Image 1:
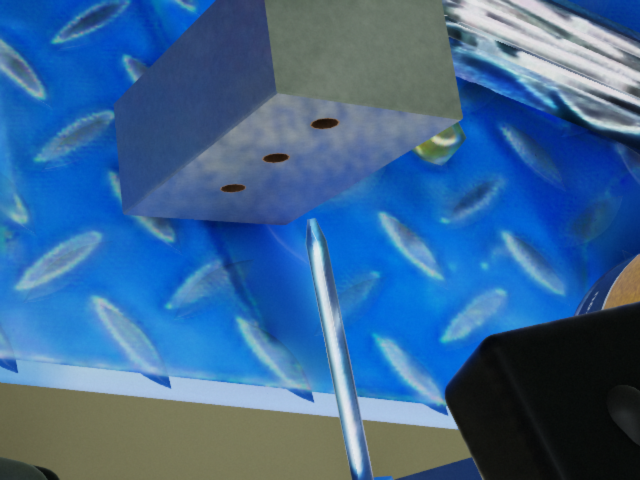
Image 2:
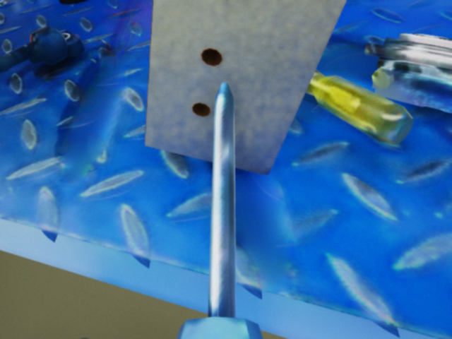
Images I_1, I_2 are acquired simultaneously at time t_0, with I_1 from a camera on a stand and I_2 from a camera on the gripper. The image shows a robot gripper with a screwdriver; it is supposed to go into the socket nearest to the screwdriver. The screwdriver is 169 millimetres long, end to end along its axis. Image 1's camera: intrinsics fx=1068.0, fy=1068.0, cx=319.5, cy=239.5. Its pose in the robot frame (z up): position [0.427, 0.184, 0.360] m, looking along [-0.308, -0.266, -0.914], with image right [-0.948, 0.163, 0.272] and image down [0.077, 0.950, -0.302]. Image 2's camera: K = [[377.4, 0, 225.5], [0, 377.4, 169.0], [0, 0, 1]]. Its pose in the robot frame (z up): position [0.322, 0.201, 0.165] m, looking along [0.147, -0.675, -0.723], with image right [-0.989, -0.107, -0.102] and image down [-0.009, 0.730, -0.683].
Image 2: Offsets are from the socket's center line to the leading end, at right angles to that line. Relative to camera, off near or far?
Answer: Near
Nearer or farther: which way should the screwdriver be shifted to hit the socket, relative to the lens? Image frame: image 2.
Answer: Farther
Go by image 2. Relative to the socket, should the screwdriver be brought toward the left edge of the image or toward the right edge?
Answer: It should be brought toward the left edge.
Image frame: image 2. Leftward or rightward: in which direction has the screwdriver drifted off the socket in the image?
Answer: Rightward
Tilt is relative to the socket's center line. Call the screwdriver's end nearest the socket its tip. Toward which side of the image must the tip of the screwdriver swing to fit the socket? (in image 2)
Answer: Right
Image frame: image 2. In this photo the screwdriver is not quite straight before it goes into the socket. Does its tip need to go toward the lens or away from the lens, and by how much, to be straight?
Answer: Away from the lens, 7°
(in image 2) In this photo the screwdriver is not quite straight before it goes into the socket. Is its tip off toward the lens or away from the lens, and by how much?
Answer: Toward the lens, 7°
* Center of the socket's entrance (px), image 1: (276, 158)
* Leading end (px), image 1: (311, 218)
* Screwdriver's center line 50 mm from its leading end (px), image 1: (348, 402)
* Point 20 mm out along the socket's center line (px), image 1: (284, 227)
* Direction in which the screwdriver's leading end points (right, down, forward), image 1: [-0.20, -0.98, 0.08]
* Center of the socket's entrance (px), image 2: (211, 57)
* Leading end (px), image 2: (224, 84)
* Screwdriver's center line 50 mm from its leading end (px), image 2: (224, 232)
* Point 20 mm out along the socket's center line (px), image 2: (201, 90)
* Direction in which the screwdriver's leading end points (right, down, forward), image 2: [0.00, -0.83, 0.55]
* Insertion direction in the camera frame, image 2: [0.14, -0.73, 0.67]
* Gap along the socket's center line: 1.8 cm
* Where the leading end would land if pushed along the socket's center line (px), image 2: (232, 54)
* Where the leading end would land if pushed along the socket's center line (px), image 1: (302, 156)
